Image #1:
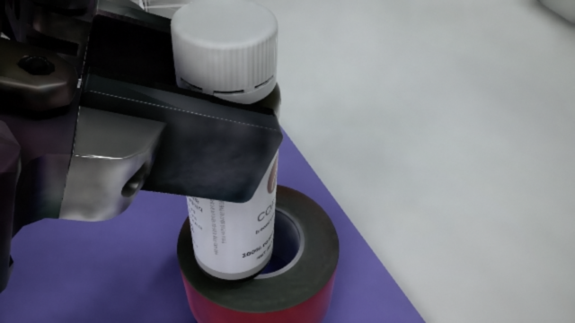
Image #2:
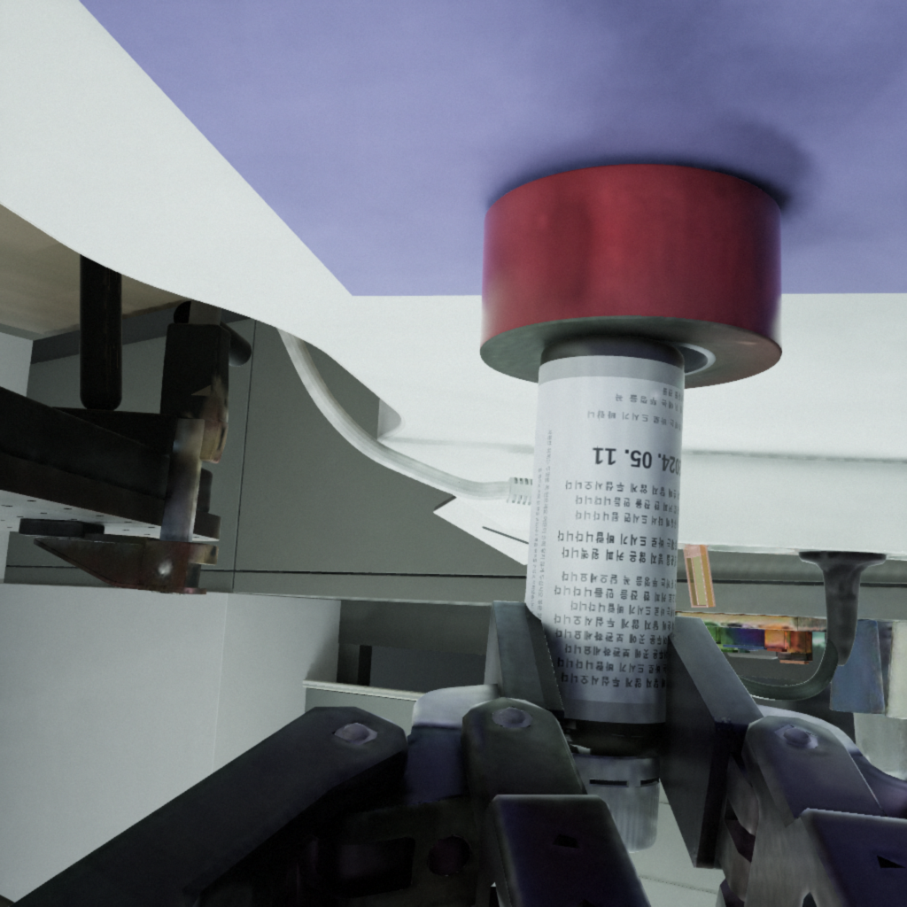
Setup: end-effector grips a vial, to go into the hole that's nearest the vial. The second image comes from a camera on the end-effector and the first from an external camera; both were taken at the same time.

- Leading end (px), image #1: (233, 252)
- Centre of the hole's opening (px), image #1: (258, 238)
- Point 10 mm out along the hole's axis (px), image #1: (258, 218)
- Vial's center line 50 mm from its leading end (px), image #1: (229, 129)
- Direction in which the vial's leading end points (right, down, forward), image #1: [-0.06, 0.72, 0.69]
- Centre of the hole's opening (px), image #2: (627, 360)
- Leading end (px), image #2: (612, 350)
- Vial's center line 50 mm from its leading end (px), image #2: (596, 654)
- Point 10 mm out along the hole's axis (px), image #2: (626, 416)
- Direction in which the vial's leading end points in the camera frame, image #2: [0.07, -0.99, 0.13]
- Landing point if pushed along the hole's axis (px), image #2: (612, 347)
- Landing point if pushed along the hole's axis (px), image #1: (234, 253)

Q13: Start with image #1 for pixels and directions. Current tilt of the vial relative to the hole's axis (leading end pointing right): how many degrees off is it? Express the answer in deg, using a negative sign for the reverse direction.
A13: -1

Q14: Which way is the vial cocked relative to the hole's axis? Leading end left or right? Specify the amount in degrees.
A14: Left, 1 deg

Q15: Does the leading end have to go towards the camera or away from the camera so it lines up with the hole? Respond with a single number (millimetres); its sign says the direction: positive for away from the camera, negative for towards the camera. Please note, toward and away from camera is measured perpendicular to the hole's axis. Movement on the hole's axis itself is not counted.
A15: +5.5

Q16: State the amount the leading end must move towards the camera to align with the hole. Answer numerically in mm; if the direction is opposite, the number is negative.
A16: -5.5

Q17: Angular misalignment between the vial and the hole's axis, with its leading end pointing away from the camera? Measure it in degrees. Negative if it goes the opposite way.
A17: +1

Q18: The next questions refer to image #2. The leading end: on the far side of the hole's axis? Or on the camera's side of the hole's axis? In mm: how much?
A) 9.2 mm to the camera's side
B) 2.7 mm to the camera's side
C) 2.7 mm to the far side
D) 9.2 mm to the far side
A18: A

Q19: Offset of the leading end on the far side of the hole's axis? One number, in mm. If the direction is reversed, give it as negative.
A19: -9.2
